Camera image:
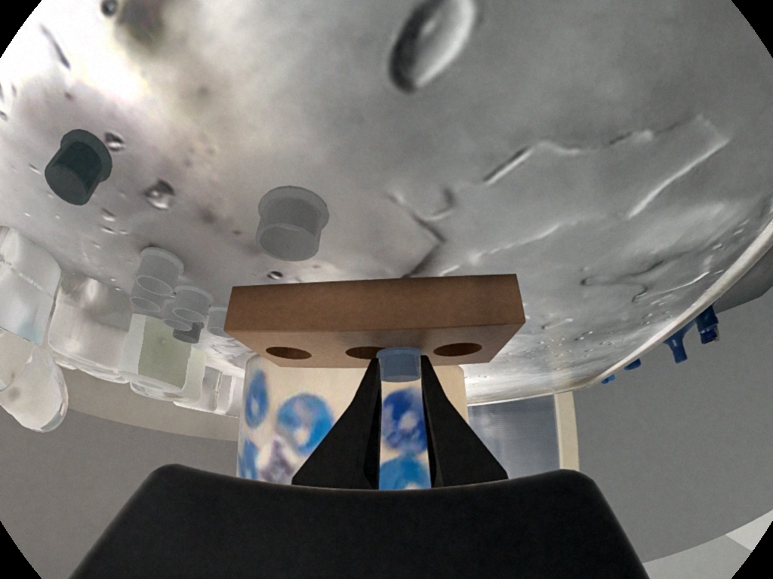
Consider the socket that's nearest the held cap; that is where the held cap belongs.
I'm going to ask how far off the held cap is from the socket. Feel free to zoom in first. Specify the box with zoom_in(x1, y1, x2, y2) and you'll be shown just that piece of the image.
zoom_in(350, 300, 520, 470)
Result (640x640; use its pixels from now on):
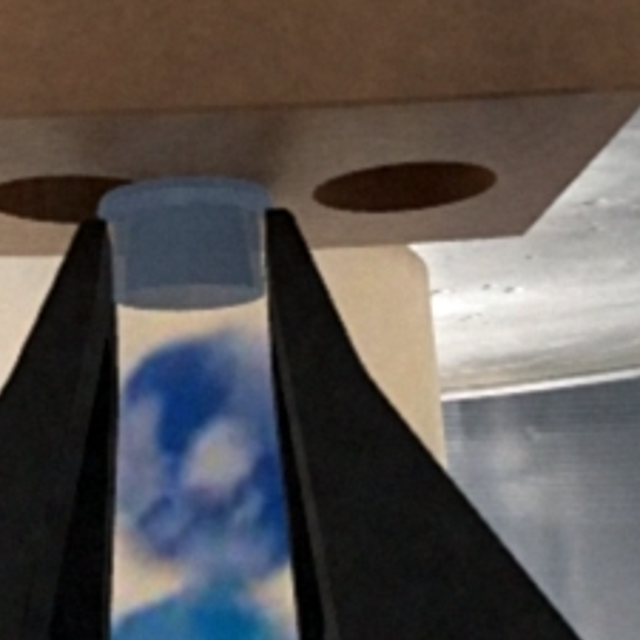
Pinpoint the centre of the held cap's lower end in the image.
(185,200)
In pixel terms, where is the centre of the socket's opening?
(75,201)
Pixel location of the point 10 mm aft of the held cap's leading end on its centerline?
(188,275)
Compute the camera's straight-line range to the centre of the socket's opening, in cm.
15.7 cm
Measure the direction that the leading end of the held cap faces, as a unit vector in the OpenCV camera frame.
[-0.02, -0.89, 0.46]
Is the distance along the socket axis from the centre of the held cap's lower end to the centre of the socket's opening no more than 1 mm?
yes
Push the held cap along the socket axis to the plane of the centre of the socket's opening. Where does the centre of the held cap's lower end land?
(185,194)
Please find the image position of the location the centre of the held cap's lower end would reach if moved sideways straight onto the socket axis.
(75,207)
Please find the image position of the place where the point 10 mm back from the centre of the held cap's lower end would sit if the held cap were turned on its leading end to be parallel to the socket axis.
(187,275)
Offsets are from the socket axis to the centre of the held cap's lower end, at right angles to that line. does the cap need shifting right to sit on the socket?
no
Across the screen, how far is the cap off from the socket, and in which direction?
14.5 mm to the right
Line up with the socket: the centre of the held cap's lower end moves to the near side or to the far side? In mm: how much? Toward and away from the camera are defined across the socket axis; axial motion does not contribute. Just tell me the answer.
far side, 3.5 mm
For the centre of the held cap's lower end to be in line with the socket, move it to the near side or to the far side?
far side
